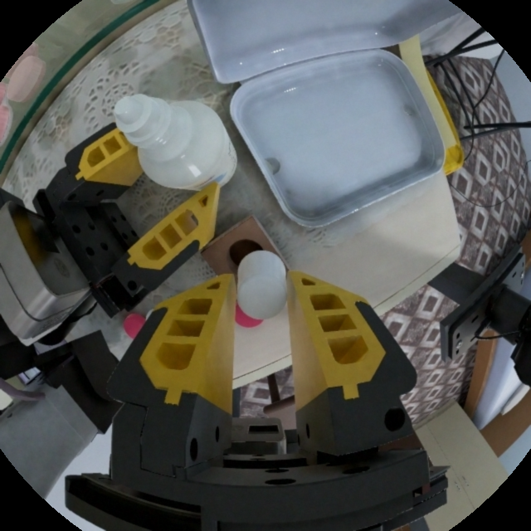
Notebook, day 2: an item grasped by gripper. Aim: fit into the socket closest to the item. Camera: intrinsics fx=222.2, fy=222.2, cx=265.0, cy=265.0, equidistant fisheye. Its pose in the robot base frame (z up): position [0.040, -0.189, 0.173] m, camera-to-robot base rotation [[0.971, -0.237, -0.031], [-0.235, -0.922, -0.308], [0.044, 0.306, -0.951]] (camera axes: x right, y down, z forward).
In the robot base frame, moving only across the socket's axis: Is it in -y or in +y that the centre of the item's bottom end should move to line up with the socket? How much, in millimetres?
2 mm +y
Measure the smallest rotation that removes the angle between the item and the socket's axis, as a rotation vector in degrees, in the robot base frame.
[1, 1, 0]
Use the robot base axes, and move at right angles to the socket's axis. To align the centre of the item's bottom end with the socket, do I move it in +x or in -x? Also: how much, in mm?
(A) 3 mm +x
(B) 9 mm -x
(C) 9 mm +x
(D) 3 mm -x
B
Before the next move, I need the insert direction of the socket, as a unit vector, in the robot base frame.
[0.00, 0.00, -1.00]
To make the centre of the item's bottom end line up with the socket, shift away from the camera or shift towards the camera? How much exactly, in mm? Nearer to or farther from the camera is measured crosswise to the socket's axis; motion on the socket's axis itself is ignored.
1 mm away
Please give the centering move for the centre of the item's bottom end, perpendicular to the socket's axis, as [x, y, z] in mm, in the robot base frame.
[-9.4, 1.7, 0.0]
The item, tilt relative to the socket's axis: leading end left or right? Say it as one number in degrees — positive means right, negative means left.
1
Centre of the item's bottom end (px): (261, 273)
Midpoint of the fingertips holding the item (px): (261, 281)
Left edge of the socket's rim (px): (226, 257)
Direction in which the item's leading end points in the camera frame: [-0.02, -0.29, 0.96]
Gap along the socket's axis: 31 mm
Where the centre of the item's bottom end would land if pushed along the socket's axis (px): (260, 257)
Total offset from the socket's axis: 10 mm
